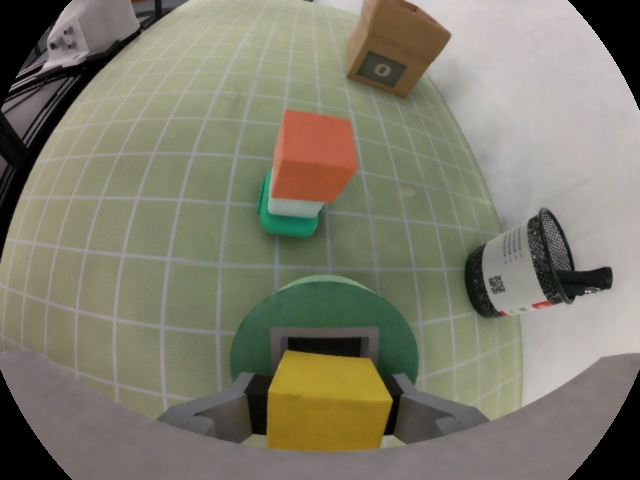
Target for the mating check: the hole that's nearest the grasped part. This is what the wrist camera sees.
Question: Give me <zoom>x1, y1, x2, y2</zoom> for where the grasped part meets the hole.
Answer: <zoom>250, 280, 440, 470</zoom>
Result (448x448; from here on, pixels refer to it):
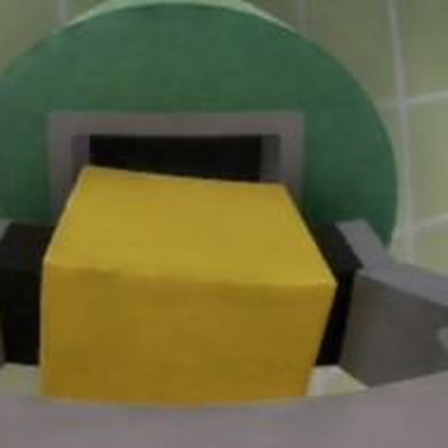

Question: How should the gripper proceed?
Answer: Turn the grasped part 6° counterclockwise, as seen from its tail end. Move the grasped part 6.4 mm toward the camera. Then guide it straight in.

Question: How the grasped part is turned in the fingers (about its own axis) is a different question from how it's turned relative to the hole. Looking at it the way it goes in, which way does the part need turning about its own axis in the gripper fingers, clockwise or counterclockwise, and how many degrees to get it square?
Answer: 6° counterclockwise

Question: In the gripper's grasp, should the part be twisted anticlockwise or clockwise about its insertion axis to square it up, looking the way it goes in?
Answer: Anticlockwise

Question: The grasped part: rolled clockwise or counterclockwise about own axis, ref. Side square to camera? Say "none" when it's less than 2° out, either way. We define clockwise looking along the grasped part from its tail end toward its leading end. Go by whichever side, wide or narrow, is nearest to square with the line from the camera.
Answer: clockwise
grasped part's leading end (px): (172, 262)
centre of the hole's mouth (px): (175, 230)
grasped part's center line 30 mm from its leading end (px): (170, 371)
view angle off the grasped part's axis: 31°

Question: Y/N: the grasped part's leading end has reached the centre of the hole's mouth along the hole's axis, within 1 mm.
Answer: yes
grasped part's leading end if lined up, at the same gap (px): (175, 231)
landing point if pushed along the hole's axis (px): (172, 260)
